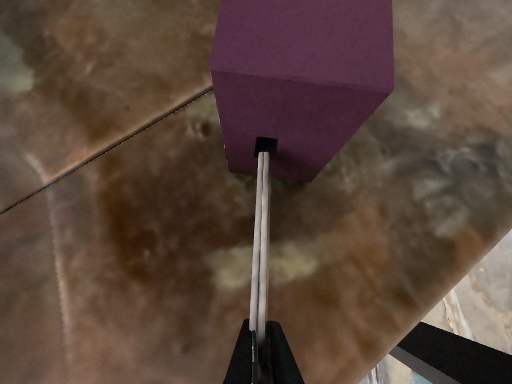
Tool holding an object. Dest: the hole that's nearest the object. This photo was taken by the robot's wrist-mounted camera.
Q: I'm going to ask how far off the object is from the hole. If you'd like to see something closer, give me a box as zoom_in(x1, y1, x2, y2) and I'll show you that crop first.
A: zoom_in(140, 90, 390, 340)
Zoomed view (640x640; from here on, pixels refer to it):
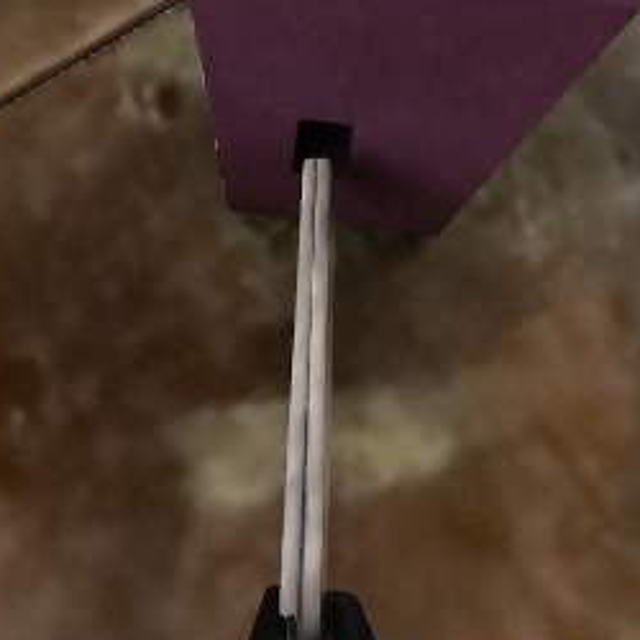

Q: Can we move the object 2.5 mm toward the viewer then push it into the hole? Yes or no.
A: No. Swing the object's tail end 4° to the left, pivoting on its leading end. Twist it 9° clockwise, as seen from its tail end. Then make that move, and slide it straight in.
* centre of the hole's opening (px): [324, 152]
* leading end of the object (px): [320, 176]
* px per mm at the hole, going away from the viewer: 2.7
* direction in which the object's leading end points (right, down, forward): [0.05, -0.96, 0.27]
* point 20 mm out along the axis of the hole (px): [309, 278]
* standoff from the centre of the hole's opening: 3.0 mm
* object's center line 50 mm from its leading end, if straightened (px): [280, 516]
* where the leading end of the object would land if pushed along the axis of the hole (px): [322, 158]
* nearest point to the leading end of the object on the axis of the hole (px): [322, 170]
